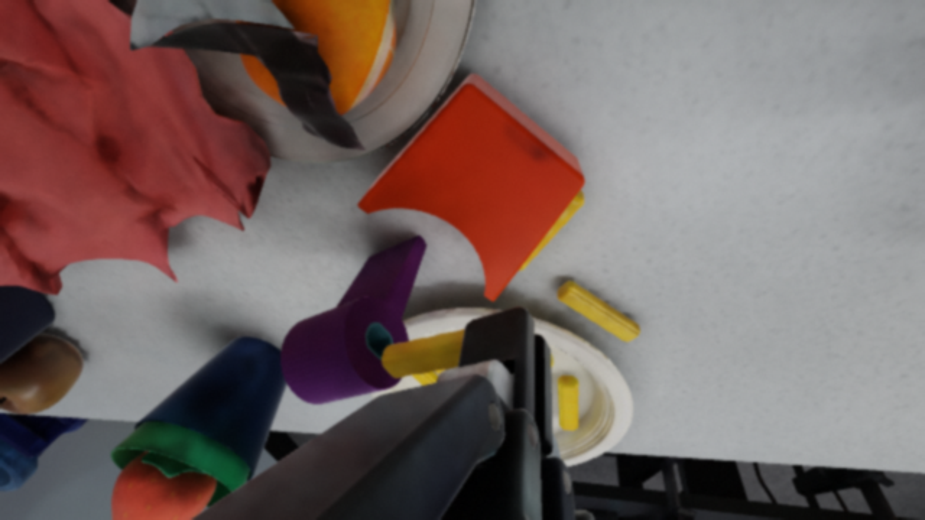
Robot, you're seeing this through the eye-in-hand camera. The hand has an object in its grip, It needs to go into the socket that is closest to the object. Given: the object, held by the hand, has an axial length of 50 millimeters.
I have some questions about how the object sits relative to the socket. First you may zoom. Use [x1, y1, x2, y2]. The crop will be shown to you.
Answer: [290, 260, 490, 460]
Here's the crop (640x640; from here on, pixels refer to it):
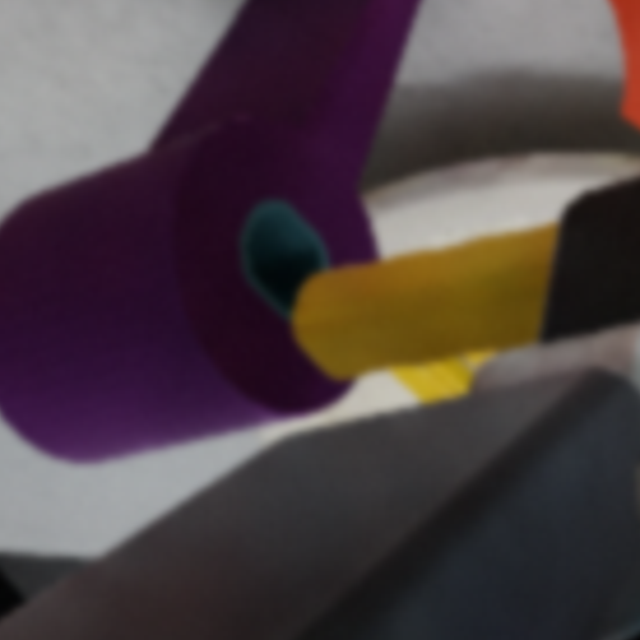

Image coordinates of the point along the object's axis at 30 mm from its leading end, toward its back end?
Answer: (536, 284)

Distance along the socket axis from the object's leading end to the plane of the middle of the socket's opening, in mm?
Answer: 12 mm

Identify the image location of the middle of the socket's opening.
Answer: (286, 260)

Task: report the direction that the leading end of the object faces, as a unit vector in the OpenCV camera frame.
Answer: [-0.86, 0.27, 0.44]

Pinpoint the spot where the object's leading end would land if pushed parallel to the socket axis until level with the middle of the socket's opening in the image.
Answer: (242, 348)

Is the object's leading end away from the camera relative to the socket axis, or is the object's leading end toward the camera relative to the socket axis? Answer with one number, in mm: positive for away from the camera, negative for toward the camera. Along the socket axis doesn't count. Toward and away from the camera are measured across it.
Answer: -11

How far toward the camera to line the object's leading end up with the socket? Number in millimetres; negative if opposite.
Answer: -11

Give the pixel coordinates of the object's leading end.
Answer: (318, 328)

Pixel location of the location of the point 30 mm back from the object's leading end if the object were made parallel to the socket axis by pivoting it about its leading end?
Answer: (529, 272)

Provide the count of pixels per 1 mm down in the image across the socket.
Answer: 7.8

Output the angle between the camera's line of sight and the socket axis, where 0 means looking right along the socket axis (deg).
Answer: 48.7 deg
